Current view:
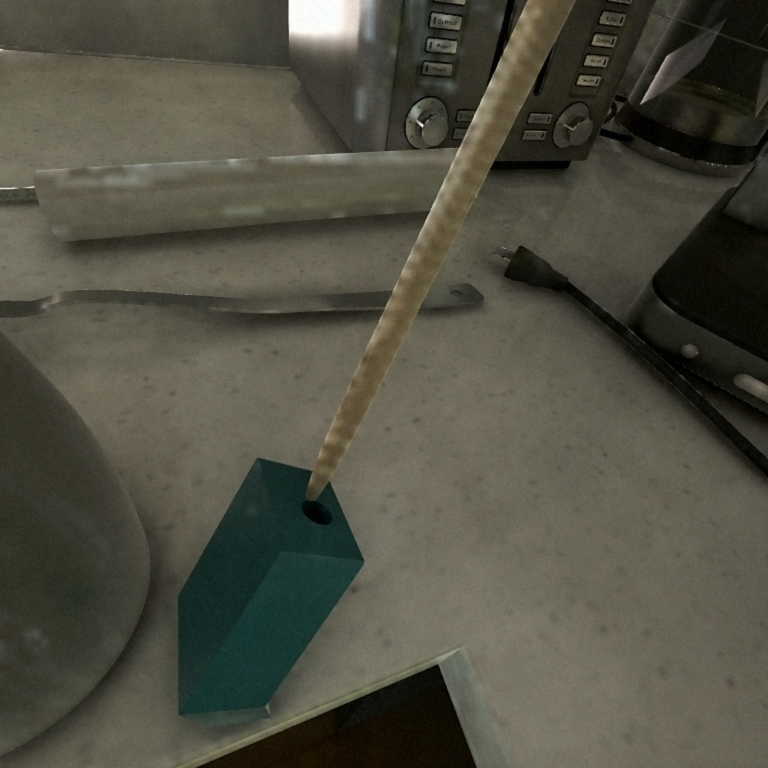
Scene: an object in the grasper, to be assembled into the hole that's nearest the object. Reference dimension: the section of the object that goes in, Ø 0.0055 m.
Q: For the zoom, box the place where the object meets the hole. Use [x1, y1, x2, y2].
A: [240, 400, 390, 550]
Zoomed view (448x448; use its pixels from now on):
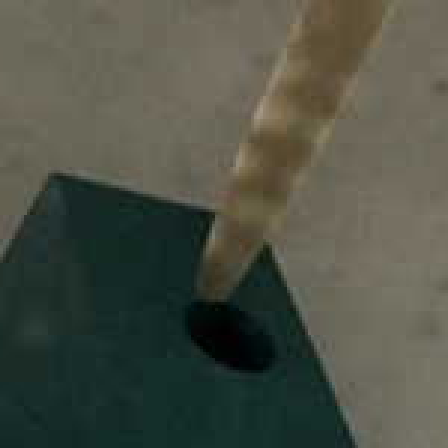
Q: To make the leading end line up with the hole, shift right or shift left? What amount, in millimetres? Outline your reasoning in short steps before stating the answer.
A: Leading end at (209, 293), hole at (230, 334)
Gap along the axis ≈ 2.1 mm
Pushed straight in, it lands at (196, 314)
Its miss has a component of 39.6 px left
Scale that way ≈ 13.11 px/mm
Offset = 39.6 / 13.11 = 3.0 mm
Answer: right, 3.0 mm
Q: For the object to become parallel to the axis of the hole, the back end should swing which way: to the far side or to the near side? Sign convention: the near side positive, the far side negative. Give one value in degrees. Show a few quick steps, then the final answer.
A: If it were straight, the object would be seen about 59° from end-on
It's seen about 51° from end-on
Its back end leans 59 - 51 = 8° to the near side, so its leading end points to the far side
Answer: -8
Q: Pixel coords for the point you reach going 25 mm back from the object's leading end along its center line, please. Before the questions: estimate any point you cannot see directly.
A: (337, 28)
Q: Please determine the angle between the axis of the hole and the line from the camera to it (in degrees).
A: 58°
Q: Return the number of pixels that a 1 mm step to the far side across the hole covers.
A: 7.3
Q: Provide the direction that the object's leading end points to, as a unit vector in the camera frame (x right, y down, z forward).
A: [-0.42, 0.83, 0.38]
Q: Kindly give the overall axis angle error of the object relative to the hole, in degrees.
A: 10°
